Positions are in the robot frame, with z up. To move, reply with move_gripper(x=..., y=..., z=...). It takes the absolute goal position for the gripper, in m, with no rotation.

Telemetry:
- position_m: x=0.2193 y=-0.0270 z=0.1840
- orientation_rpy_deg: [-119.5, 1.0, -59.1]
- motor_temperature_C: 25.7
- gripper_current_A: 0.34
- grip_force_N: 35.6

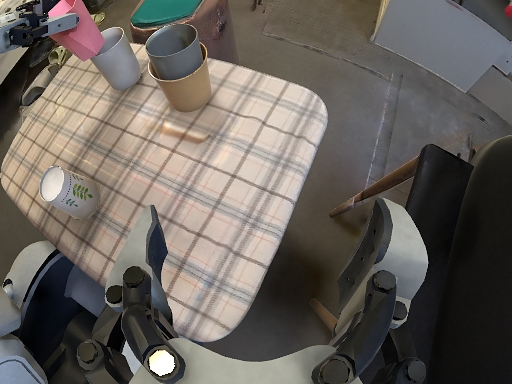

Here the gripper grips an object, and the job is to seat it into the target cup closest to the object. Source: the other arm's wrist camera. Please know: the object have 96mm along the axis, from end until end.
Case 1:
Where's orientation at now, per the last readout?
[-119.5, 1.0, -59.1]
